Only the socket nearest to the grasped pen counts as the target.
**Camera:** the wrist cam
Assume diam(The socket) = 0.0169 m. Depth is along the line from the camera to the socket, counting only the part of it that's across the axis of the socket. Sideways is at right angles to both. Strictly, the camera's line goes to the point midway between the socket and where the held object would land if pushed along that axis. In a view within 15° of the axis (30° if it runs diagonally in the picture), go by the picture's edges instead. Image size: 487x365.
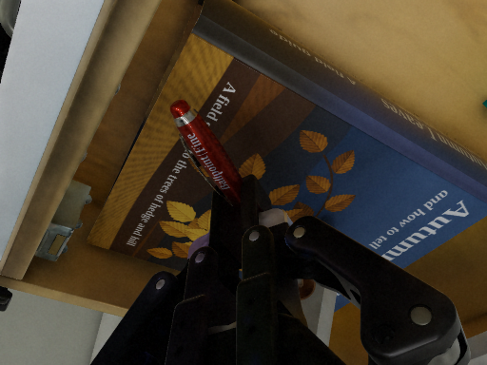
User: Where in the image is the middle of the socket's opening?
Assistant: [300, 285]
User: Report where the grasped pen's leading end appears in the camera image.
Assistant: [300, 285]
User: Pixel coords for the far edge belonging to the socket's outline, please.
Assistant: [294, 275]
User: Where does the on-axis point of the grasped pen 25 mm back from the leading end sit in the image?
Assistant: [284, 261]
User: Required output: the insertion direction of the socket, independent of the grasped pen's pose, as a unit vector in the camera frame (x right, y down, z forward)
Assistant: [0.41, 0.66, 0.63]
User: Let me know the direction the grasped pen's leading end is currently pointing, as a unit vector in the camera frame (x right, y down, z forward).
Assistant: [0.46, 0.70, 0.54]
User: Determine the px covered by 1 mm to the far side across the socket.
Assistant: 1.4
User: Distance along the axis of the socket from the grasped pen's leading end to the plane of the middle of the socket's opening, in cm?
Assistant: 0.35 cm
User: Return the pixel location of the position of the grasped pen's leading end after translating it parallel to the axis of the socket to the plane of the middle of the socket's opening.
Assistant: [302, 287]
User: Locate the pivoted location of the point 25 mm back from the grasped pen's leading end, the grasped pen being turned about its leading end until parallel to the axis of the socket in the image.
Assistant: [286, 264]
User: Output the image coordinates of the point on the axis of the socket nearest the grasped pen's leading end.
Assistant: [298, 283]
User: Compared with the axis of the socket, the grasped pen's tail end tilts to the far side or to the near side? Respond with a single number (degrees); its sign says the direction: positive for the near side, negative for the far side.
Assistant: -6
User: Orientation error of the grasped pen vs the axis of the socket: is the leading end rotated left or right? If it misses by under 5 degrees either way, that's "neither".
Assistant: neither
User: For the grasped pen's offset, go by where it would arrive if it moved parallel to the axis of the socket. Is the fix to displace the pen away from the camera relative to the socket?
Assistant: Yes
